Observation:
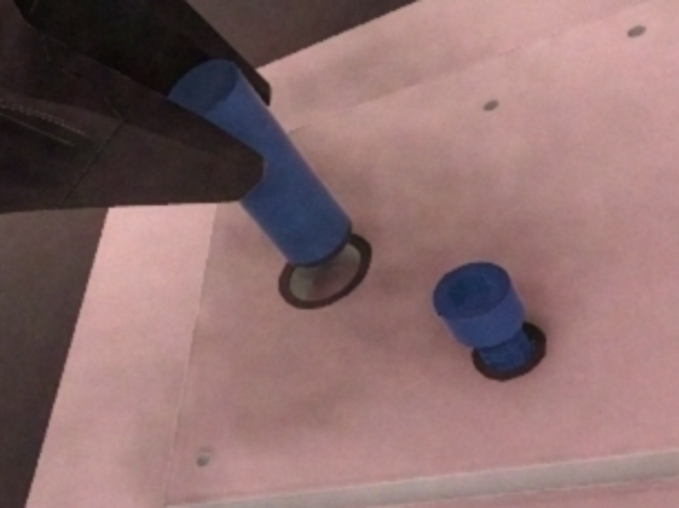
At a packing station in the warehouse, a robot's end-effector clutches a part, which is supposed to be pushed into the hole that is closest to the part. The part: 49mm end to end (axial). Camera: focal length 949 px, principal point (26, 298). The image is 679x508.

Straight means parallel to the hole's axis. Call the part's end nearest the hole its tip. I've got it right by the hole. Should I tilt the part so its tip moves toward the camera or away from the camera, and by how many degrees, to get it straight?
Tip toward the camera, 4°
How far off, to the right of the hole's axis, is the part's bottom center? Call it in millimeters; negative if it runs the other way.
+3
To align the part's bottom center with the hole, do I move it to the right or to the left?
left
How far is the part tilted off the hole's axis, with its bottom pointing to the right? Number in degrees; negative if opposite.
+2
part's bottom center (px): (318, 239)
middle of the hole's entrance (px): (323, 270)
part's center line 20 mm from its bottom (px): (274, 183)
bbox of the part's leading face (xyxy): [284, 209, 353, 269]
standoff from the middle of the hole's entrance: 9 mm
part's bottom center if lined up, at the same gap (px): (304, 245)
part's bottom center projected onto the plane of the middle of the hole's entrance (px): (336, 264)
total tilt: 5°
